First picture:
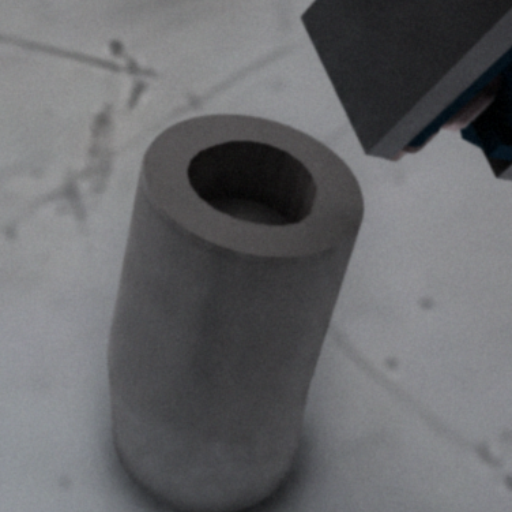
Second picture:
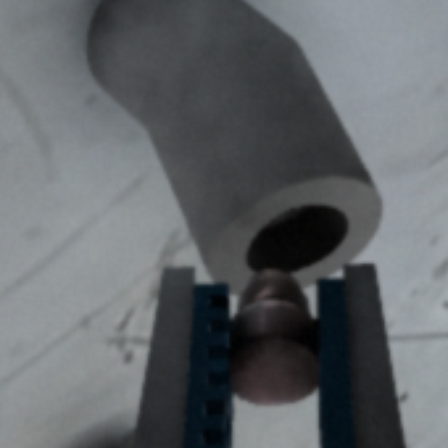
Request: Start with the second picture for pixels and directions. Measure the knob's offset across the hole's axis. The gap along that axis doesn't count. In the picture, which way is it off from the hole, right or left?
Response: left

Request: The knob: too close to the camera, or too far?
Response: Too close

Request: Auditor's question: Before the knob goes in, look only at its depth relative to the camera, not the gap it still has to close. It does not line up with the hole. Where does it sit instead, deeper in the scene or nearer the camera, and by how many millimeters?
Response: Nearer the camera, 9.6 mm

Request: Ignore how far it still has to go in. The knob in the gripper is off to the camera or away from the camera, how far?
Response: To the camera, 9.6 mm.

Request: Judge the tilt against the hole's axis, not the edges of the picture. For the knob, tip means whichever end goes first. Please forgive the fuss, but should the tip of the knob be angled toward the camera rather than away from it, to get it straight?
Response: Yes

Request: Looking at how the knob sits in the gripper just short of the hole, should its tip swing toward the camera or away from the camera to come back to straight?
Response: Its tip should swing 21° toward the camera.

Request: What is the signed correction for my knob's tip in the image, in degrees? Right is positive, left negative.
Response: -16°
